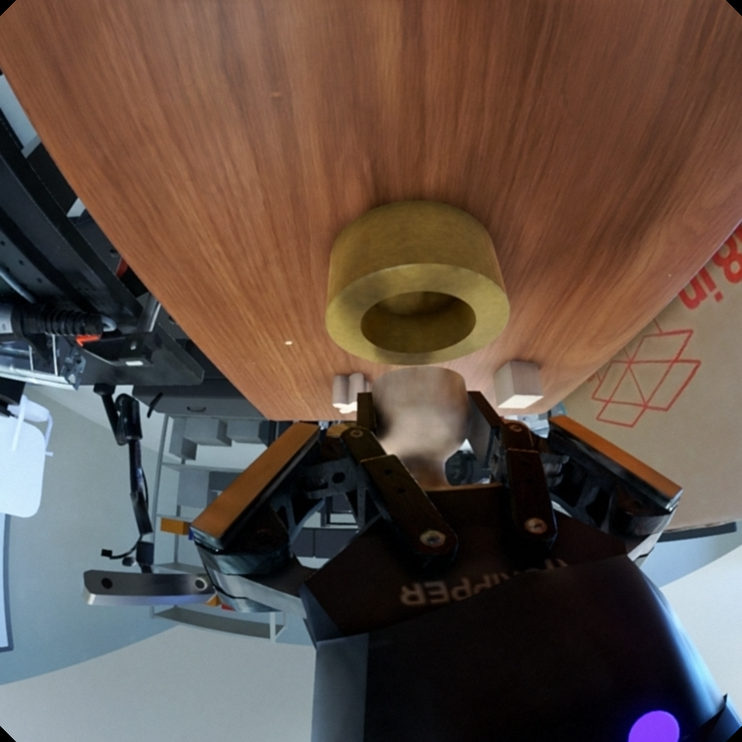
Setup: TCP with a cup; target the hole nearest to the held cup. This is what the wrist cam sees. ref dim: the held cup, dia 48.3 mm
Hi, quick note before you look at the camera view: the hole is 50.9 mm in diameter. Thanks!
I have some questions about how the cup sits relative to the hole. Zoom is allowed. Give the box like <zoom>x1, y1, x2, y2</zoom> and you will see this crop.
<zoom>290, 230, 600, 540</zoom>
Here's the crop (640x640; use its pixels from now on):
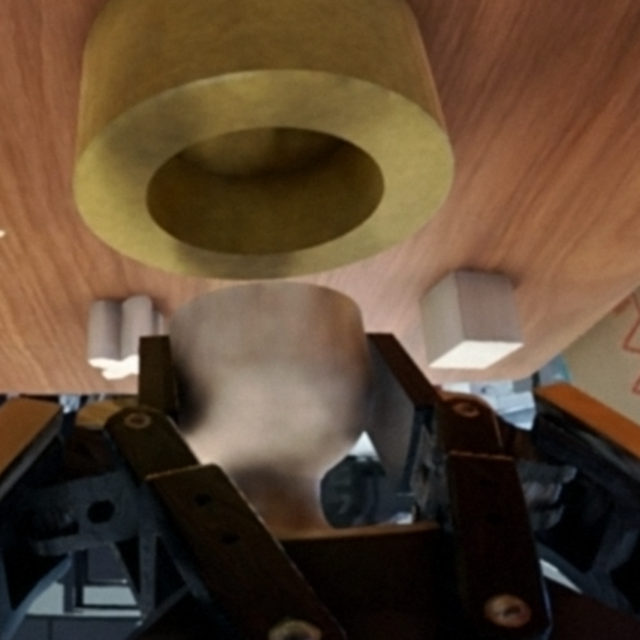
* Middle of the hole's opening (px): (265, 199)
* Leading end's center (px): (264, 324)
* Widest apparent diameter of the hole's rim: 240 px
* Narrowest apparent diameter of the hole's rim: 127 px
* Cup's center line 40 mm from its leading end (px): (274, 492)
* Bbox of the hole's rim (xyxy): [146, 127, 384, 255]
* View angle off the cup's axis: 67°
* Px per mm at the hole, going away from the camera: 2.5
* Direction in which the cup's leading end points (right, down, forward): [-0.01, -0.90, 0.44]
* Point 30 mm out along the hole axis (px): (275, 332)
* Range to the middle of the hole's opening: 15.6 cm
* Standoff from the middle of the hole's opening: 17.1 mm
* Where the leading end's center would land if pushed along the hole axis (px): (260, 259)

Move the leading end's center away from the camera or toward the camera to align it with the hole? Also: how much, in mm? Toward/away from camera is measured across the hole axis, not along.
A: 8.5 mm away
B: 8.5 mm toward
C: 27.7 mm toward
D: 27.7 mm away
C

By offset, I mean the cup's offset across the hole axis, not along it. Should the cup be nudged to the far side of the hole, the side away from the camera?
No

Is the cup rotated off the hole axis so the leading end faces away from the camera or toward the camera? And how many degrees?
Away, 1°

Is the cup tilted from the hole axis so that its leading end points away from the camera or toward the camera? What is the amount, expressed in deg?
Away, 1°
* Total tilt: 1°
